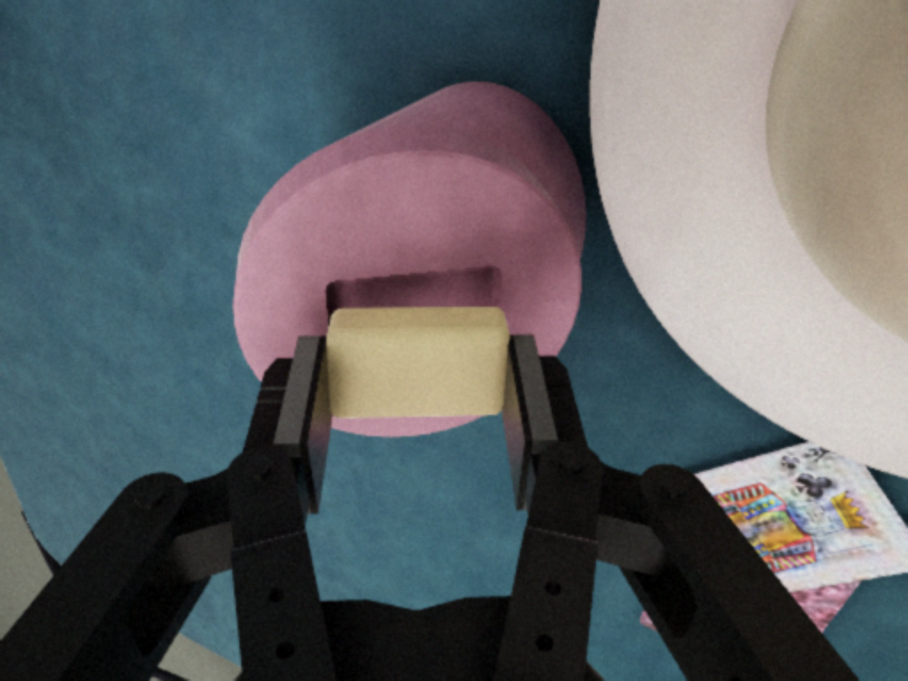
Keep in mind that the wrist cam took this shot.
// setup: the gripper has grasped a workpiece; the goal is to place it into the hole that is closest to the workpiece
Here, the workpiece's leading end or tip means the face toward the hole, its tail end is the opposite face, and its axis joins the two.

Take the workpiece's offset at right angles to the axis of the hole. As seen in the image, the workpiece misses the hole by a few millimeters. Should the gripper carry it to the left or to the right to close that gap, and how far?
To the right, 1 mm
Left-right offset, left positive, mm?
1 mm
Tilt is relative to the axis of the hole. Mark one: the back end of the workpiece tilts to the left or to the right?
left
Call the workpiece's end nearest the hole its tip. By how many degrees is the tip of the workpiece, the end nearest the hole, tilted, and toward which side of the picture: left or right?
6° to the right
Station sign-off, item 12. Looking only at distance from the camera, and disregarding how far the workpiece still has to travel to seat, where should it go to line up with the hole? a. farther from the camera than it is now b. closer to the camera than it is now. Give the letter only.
b
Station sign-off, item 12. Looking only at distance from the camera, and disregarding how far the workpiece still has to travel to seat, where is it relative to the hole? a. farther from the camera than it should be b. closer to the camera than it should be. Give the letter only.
a
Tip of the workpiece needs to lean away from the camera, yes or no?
No
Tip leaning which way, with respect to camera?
Away from the camera.
